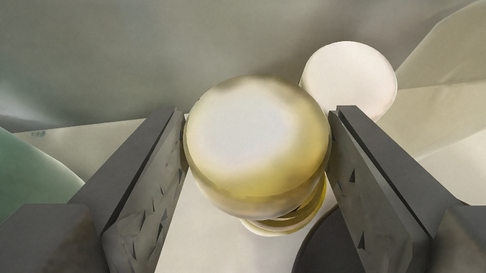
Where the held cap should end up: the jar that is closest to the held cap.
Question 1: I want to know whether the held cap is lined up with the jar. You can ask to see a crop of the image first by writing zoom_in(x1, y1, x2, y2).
zoom_in(160, 43, 390, 273)
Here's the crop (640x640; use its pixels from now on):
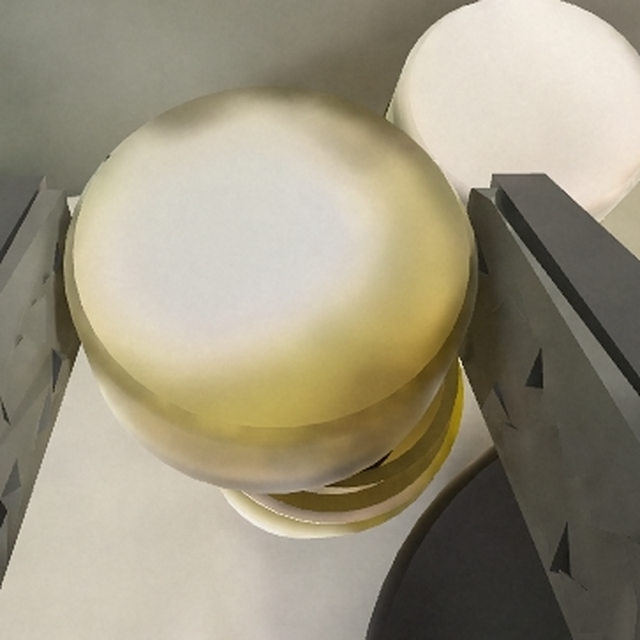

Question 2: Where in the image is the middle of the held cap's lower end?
[266, 318]

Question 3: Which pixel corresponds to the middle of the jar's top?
[335, 361]

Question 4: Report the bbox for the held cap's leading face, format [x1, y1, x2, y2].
[88, 174, 444, 497]

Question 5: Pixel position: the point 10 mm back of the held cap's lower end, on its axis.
[268, 264]

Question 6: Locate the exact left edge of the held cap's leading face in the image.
[89, 318]

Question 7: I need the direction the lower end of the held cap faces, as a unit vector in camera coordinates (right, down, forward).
[0.02, 0.49, 0.87]

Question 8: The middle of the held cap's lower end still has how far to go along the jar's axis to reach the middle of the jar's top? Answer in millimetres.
Unclear when looking along the axis: roughly 8 to 19 mm. A look from the side would help.

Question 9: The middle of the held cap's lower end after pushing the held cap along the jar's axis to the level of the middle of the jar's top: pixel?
[264, 355]

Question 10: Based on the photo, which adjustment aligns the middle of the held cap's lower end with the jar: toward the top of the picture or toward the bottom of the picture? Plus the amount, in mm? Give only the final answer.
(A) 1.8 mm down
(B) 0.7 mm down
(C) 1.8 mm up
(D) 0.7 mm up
B

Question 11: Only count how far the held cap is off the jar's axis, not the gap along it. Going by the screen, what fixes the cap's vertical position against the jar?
Bring it lower

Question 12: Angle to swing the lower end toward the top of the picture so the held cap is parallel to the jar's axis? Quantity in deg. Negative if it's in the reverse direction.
10
